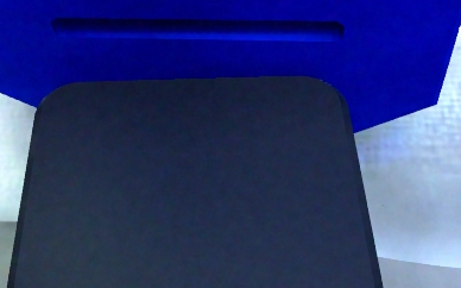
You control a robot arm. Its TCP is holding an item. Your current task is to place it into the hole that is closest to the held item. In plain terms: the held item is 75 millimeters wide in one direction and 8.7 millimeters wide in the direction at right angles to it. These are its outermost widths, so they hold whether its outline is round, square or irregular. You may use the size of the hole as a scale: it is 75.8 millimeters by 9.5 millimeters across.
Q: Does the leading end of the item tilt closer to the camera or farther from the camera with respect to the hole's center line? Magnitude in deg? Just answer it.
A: 17° farther
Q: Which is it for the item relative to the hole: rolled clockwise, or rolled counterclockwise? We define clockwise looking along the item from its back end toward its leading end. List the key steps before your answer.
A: Across its leading end, its midline runs from x=62, y=89 to x=318, y=82
Matched to the hole, that would run from x=62, y=92 to x=318, y=78
So it's rolled about 2° clockwise
Final answer: Clockwise
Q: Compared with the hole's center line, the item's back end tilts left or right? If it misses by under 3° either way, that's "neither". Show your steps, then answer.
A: Leading end at x=188, y=86
50 mm back along its center line: x=189, y=252
If it were straight, that would be at x=170, y=281
The difference has a component of 15.9 px right
At about 4.65 px/mm, that's 15.9 / 4.65 = 3.4 mm
Its back end leans asin(3.4 / 50) = 4° that way, so its leading end points left
Final answer: Right
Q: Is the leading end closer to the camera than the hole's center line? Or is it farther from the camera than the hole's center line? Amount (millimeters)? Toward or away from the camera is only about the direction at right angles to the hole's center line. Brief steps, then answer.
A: Leading end at x=188, y=86, hole at x=192, y=29
Gap along the axis ≈ 16.8 mm
Pushed straight in, it lands at x=192, y=29
Its miss has a component of 0.4 px farther from the camera
Scale that way ≈ 2.08 px/mm
Offset = 0.4 / 2.08 = 0.2 mm
Final answer: 0.2 mm farther
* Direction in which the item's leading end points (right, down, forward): [0.08, -0.67, 0.74]
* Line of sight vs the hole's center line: 57°
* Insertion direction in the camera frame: [0.14, -0.85, 0.51]
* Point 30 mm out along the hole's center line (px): x=183, y=132
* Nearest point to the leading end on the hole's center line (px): x=187, y=85
